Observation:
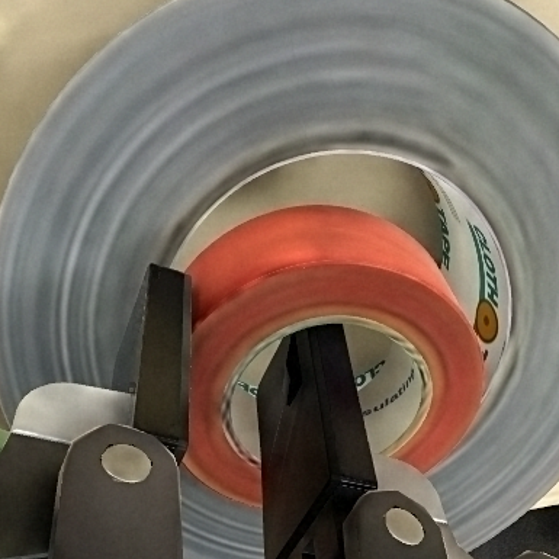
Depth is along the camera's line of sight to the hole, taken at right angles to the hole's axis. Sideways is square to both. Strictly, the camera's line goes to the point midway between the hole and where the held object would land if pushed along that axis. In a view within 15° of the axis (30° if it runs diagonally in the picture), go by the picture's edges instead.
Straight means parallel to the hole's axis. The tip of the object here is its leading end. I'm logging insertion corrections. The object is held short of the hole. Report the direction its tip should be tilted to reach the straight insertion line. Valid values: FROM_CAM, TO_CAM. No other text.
FROM_CAM
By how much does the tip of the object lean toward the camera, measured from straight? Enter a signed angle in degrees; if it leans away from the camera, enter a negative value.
11°
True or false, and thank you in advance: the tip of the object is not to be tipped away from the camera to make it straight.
False
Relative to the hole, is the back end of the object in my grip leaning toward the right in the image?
No
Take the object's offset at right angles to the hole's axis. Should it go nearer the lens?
No
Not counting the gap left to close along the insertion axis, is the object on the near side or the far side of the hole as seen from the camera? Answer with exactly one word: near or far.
near
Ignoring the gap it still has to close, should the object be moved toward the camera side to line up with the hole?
No
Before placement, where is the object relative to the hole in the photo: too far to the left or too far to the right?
It's too far to the left.
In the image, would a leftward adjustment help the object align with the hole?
No
